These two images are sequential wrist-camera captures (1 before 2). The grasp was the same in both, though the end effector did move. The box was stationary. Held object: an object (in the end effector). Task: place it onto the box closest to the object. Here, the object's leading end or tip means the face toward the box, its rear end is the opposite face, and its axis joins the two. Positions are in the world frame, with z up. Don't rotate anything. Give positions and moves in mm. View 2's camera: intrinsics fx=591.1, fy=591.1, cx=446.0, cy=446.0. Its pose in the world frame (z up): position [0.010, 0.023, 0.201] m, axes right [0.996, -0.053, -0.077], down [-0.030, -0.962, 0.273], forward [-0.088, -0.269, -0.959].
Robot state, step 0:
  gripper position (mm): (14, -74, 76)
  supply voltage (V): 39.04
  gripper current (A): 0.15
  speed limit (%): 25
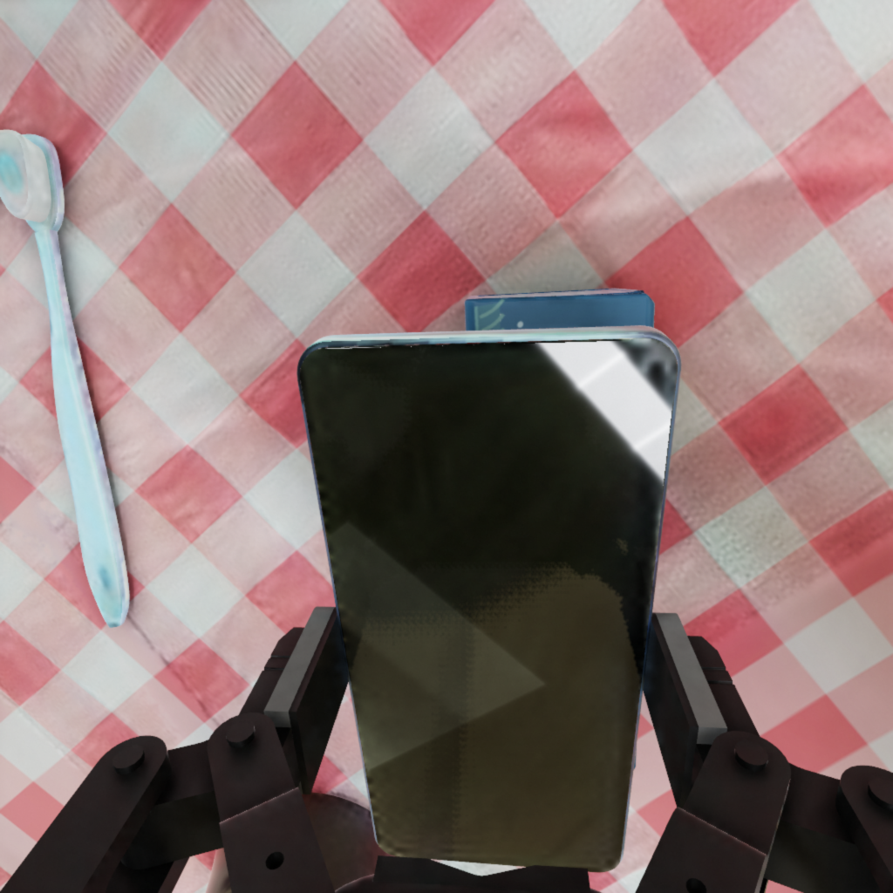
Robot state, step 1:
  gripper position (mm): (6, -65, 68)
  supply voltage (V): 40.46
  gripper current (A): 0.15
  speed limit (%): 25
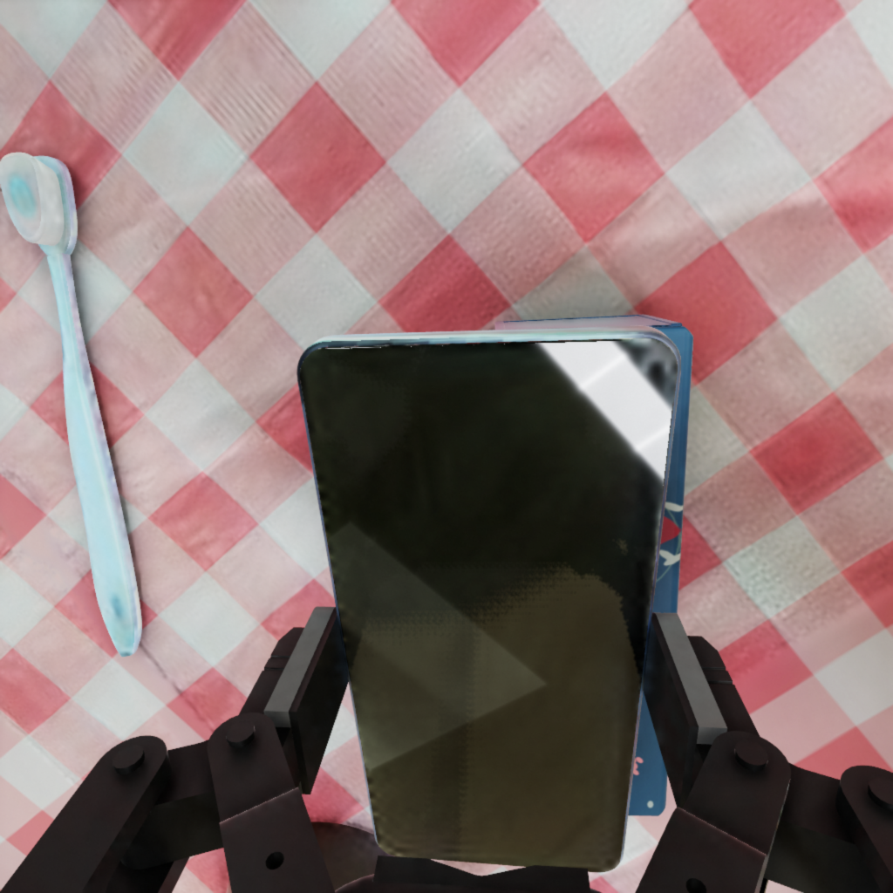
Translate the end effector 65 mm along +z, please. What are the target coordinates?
(6, -65, 133)
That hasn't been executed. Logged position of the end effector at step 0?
(14, -74, 76)
